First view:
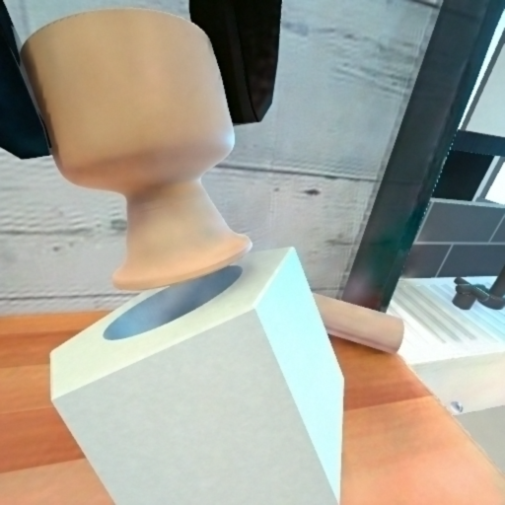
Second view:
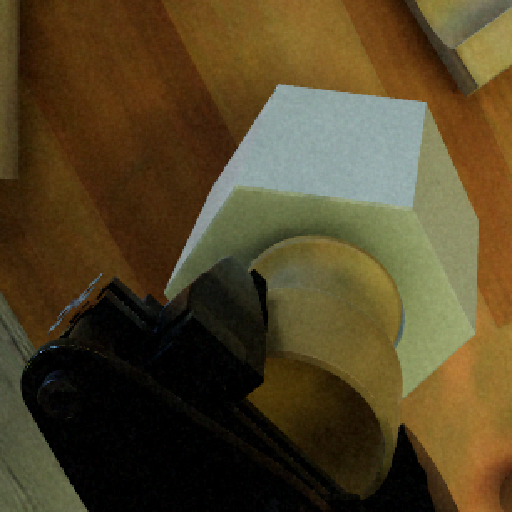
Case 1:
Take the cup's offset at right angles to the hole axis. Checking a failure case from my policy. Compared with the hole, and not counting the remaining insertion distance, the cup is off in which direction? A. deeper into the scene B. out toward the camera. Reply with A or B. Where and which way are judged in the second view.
B

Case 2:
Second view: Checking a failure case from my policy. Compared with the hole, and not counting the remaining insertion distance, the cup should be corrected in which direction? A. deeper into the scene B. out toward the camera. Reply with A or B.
A

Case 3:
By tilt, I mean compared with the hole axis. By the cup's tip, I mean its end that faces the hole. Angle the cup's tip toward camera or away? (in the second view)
toward

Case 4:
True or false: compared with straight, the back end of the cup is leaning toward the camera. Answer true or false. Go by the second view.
true
